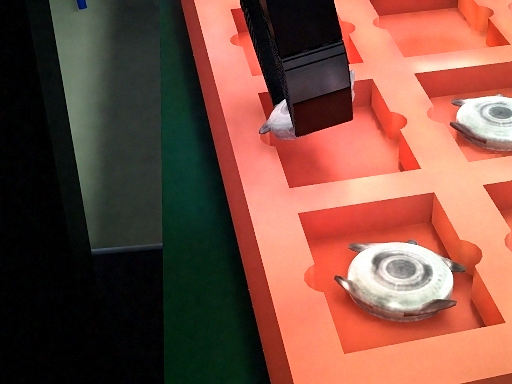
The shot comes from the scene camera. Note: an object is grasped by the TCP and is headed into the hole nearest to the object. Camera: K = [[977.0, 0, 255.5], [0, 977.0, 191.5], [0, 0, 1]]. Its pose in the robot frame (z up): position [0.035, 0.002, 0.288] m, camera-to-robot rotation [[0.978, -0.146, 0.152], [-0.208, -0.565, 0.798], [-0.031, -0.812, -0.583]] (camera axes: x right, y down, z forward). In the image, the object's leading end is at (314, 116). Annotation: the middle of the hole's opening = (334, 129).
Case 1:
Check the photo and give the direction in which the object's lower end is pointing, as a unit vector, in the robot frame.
[0.40, -0.23, -0.88]
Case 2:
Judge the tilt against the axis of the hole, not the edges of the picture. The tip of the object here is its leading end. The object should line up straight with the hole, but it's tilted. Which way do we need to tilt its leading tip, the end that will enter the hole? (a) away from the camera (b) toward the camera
a
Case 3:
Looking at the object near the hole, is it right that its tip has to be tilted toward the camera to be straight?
No
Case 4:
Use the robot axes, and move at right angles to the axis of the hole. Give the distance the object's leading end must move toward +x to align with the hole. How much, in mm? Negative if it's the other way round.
+10.8
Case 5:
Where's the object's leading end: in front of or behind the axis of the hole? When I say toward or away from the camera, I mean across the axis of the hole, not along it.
In front
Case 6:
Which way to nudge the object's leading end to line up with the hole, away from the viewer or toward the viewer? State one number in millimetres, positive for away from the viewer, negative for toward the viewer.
+7.6
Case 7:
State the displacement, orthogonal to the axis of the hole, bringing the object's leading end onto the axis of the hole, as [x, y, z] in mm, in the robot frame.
[10.8, 4.8, 0.0]
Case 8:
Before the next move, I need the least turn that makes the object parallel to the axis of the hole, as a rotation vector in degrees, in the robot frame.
[14, 24, 0]
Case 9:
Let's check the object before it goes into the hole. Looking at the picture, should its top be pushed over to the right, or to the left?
Right
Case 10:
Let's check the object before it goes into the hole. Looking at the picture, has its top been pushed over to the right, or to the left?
Left
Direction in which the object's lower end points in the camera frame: [0.47, 0.79, 0.39]
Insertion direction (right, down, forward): [0.03, 0.81, 0.58]
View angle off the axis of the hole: 58 degrees
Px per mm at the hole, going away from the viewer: 1.1
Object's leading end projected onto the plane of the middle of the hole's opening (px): (314, 138)
